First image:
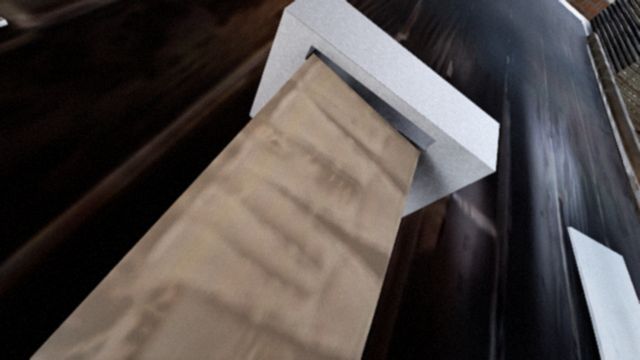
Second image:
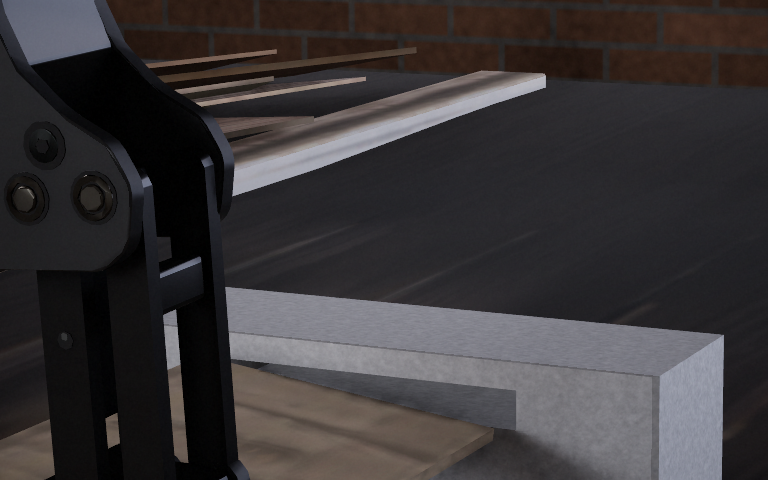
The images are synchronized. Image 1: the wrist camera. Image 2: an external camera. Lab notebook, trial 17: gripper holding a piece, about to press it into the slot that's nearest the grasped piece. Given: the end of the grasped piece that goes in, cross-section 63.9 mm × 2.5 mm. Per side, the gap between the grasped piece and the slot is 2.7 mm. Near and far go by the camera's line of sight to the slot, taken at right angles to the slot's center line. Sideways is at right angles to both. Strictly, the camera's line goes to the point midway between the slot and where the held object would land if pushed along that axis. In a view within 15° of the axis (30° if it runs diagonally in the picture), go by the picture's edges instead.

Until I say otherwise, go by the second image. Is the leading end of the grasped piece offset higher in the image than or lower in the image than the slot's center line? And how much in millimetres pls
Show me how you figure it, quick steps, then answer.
Leading end at (343, 396), slot at (354, 391)
Gap along the axis ≈ 5.5 mm
Pushed straight in, it lands at (356, 390)
Its miss has a component of 0.6 px toward the top of the picture
Scale that way ≈ 5.09 px/mm
Offset = 0.6 / 5.09 = 0.1 mm
Final answer: 0.1 mm higher
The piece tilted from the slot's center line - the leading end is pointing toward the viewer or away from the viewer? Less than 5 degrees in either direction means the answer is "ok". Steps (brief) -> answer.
If it were straight, the piece would be seen about 31° from end-on
It's seen about 30° from end-on
Its tail end leans 31 - 30 = 1° toward the viewer, so its leading end points away from the viewer
Final answer: ok
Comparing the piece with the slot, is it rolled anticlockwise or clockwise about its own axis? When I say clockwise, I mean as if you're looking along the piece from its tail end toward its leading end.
Clockwise
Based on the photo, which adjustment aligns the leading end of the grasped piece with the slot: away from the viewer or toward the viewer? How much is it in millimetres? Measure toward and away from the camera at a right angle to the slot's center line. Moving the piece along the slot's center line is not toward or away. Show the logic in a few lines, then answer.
The second image: leading end at (343, 396), slot at (354, 391)
The first image: leading end at (368, 107), slot at (371, 100)
Let g be the gap along the axis, d the offset away from the second image's camera, and s the offset downward in the second image
s ≈ -0.1 mm
In the second image it looks 2.4 mm out along the axis: 0.51 g + 0.86 d = 2.4
In the first image it looks 0.4 mm across the axis (right is positive): -0.93 d + 0.36 s = 0.4
Solving: g = 5.5 mm, d = -0.5 mm
Final answer: 0.5 mm away
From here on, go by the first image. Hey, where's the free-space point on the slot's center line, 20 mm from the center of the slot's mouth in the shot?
(355, 126)
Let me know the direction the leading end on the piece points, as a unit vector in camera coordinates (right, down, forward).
[0.40, -0.71, 0.59]
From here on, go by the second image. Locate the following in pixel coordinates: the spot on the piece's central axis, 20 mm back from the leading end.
(296, 420)
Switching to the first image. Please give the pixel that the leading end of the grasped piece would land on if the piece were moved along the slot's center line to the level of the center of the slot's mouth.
(372, 100)
